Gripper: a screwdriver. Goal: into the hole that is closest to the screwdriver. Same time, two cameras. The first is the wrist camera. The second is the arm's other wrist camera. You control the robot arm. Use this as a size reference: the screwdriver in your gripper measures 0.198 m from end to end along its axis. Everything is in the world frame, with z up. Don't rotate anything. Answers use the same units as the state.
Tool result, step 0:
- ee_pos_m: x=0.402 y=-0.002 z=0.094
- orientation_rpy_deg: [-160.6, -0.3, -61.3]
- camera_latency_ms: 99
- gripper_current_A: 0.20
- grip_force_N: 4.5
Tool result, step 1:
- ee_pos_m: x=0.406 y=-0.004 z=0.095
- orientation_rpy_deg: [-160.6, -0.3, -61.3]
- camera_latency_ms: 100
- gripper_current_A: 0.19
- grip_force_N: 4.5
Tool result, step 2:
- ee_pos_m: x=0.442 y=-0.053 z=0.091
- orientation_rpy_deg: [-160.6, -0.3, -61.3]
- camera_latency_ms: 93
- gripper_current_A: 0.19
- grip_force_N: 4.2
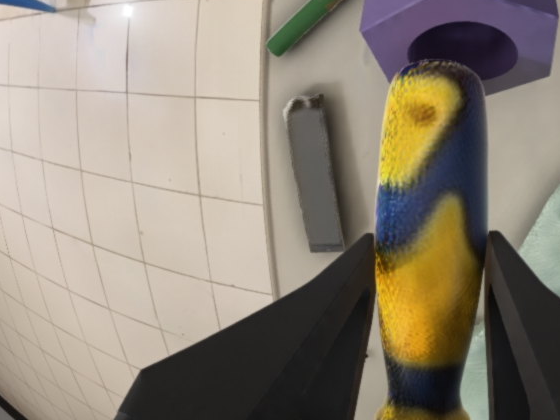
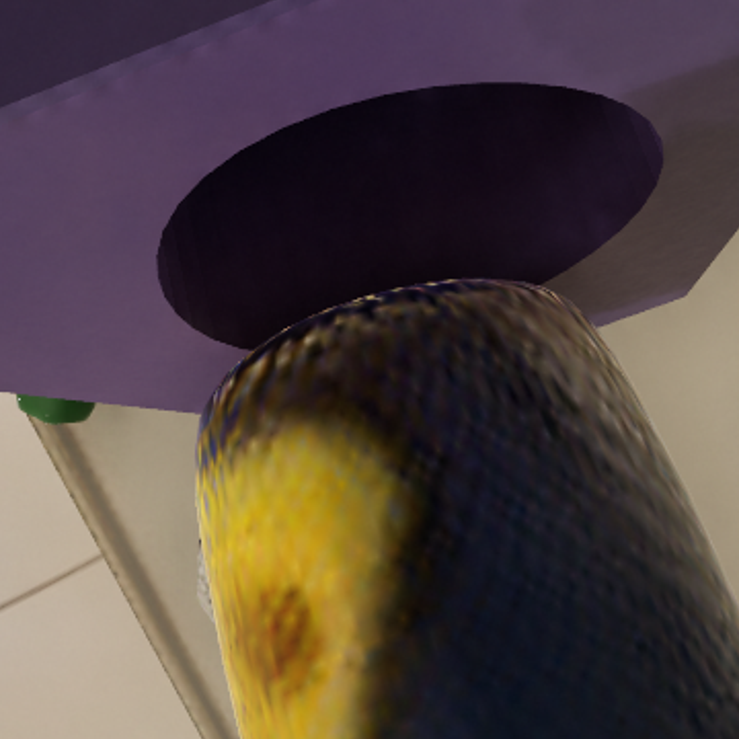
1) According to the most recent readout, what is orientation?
[-160.6, -0.3, -61.3]
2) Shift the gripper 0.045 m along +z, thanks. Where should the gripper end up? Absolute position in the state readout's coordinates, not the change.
x=0.442 y=-0.053 z=0.136
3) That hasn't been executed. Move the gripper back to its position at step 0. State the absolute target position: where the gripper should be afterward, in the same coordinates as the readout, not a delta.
x=0.402 y=-0.002 z=0.094
